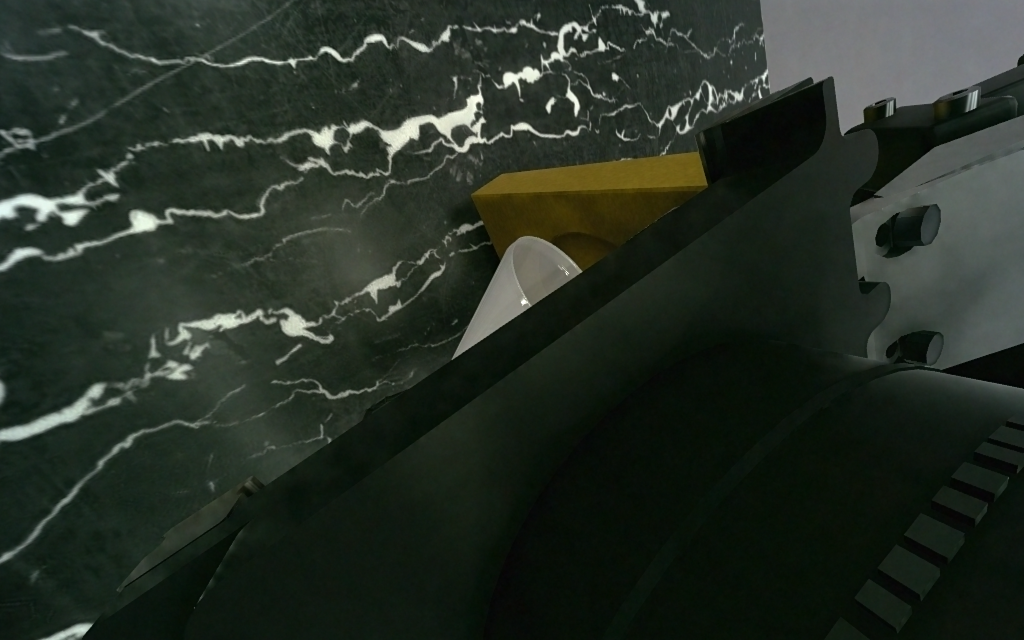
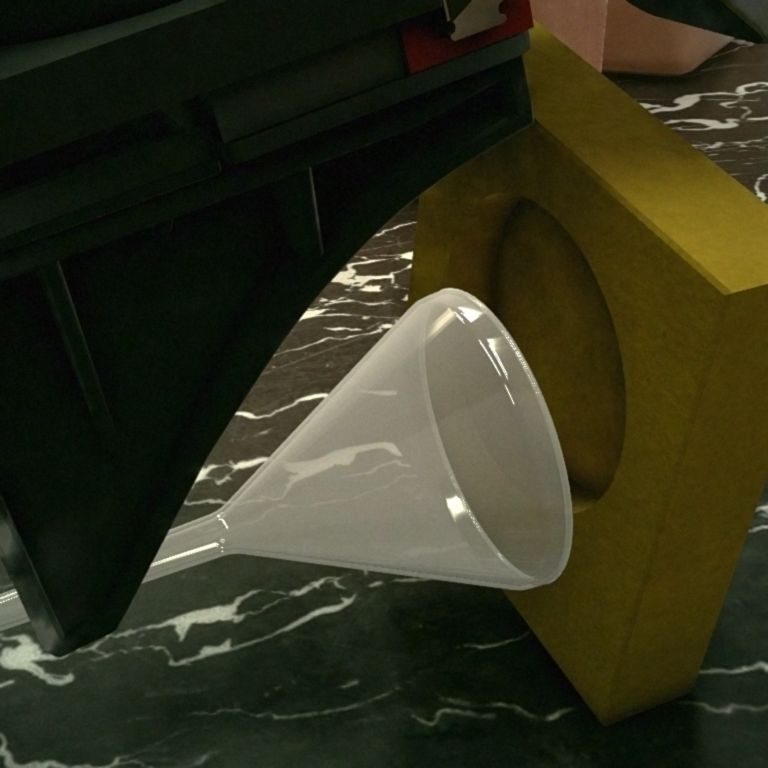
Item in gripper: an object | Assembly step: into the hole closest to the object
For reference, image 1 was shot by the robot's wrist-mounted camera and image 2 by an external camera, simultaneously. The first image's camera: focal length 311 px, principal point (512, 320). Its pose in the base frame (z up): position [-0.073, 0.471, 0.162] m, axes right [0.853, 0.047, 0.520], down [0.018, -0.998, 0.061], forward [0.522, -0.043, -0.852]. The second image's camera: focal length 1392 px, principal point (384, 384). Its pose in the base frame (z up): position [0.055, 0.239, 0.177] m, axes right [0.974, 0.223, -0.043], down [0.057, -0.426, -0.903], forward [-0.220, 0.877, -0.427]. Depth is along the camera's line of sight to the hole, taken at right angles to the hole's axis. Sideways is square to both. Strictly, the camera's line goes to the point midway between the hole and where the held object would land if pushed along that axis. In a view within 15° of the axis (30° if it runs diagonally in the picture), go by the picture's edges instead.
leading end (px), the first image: (554, 296)
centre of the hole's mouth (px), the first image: (595, 298)
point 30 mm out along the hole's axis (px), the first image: (549, 346)
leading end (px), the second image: (492, 436)
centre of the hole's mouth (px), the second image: (527, 355)
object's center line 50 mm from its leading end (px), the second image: (252, 522)
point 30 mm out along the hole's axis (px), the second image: (385, 392)
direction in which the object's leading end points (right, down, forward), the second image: [0.90, -0.30, 0.31]
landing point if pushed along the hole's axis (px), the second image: (514, 430)
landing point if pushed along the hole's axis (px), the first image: (561, 289)
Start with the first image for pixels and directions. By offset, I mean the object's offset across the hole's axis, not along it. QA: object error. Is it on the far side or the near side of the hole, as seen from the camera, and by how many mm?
Far side, 13.3 mm
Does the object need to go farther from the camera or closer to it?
Closer to the camera, by 13.3 mm.
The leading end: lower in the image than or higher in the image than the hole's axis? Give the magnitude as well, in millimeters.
higher, 12.9 mm
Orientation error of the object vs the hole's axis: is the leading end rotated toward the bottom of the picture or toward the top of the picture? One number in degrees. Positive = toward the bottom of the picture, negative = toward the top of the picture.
+6
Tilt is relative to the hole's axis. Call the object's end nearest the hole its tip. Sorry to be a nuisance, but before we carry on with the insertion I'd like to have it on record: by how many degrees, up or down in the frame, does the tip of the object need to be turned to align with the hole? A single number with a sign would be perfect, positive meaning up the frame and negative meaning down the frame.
+6°
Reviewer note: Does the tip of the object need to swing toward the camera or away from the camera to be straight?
The tip needs to swing 4° away from the camera.
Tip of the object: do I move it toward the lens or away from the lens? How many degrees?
Away from the lens, 4°
